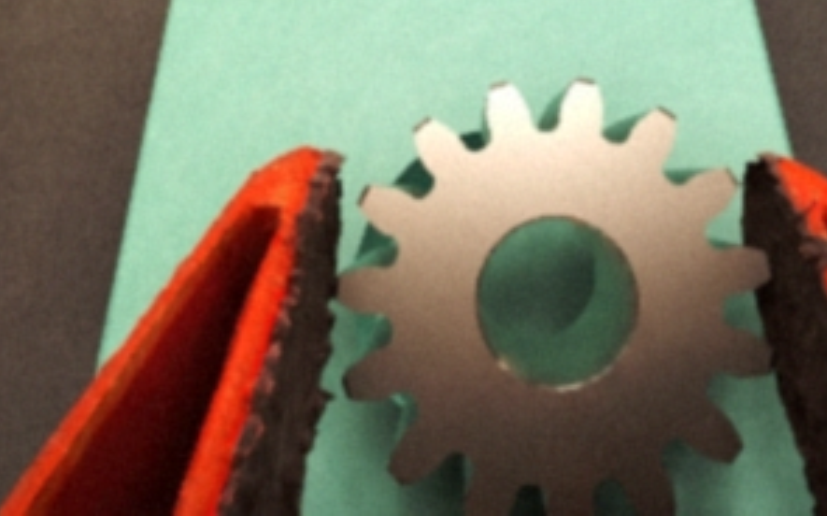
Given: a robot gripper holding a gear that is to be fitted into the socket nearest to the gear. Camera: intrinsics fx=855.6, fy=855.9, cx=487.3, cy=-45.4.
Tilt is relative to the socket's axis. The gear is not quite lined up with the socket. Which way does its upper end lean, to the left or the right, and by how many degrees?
To the right, 7.1°

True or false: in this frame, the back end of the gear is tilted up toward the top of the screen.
False

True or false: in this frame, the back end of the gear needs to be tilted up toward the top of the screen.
True

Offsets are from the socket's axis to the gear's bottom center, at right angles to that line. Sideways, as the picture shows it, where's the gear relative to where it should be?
Too far right

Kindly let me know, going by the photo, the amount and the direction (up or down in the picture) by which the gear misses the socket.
Down, 3.6 mm
